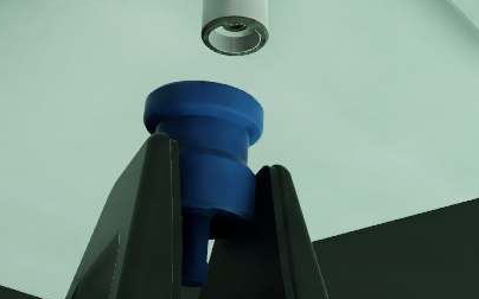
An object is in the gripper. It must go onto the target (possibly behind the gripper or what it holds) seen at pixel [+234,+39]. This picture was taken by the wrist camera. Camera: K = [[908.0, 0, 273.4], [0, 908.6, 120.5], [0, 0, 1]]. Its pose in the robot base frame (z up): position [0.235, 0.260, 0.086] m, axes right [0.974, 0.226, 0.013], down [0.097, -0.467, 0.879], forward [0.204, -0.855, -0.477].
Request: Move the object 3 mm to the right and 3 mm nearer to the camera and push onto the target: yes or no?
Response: No. Swing the object's tail end 3° to the right and 4° nearer to the camera, pivoting on its leading end. Then make that move, and push it straight on.

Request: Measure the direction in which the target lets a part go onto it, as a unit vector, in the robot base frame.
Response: [0.00, 0.00, -1.00]

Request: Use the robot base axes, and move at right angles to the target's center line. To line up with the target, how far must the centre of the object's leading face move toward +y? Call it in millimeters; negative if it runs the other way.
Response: 3

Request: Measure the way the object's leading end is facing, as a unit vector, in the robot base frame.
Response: [0.04, 0.08, -1.00]

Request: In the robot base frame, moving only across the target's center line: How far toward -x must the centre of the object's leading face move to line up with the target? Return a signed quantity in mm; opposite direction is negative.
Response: -3

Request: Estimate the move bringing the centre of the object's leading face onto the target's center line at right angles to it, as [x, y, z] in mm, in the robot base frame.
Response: [3.0, 3.1, 0.0]

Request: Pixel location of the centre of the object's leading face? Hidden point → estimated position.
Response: (205, 105)

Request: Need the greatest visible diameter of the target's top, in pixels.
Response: 67 px

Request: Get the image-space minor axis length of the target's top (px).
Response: 38 px

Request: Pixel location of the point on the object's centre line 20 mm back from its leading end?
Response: (191, 265)

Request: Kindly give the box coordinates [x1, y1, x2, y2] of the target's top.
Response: [201, 19, 268, 57]

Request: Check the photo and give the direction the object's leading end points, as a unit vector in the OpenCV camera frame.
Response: [0.04, -0.91, 0.42]

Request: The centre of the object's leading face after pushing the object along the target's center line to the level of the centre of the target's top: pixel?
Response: (206, 49)

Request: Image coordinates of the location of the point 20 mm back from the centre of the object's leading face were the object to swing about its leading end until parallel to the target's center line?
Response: (200, 261)
